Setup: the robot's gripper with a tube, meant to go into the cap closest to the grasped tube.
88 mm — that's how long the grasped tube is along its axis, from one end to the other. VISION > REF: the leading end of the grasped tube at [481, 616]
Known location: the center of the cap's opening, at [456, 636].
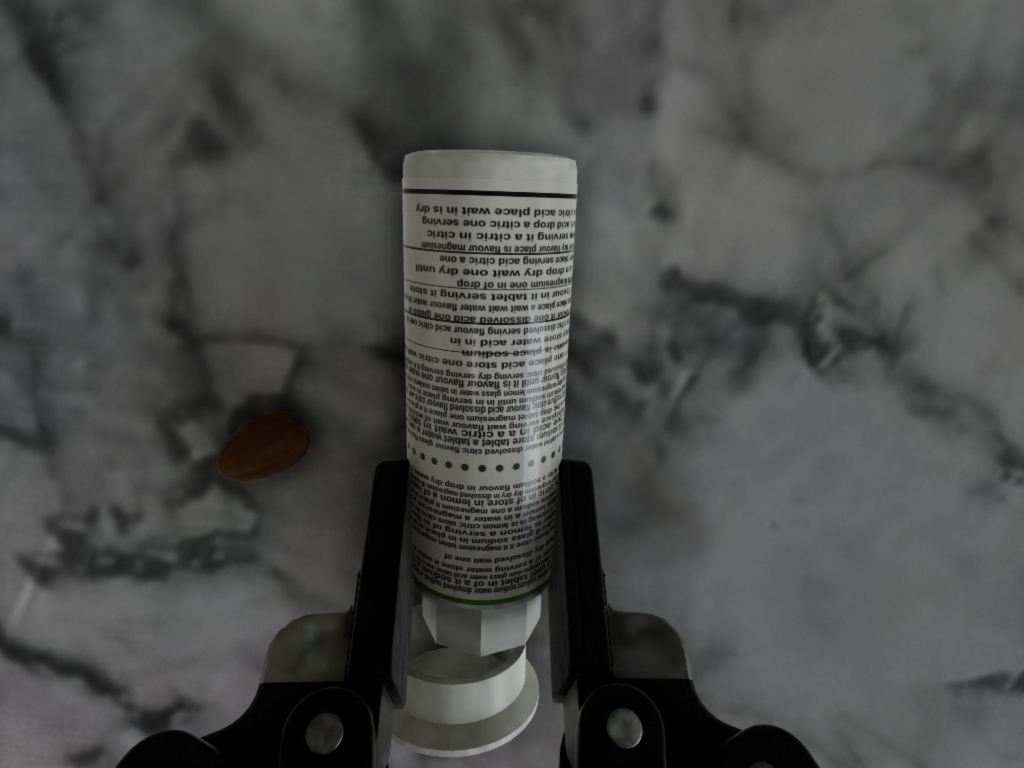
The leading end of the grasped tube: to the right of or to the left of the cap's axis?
right
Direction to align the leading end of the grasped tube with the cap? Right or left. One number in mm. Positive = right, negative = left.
-5.1
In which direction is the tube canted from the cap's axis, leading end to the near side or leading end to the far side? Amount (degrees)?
3° to the far side
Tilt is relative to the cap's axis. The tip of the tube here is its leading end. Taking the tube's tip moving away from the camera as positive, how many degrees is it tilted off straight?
3°
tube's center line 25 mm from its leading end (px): [483, 505]
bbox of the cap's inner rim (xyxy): [394, 601, 516, 678]
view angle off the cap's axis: 55°
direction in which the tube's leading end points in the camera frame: [-0.03, 0.96, 0.28]
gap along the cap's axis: 4.7 mm
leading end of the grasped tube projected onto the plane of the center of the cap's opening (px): [481, 636]
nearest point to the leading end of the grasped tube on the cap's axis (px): [456, 615]
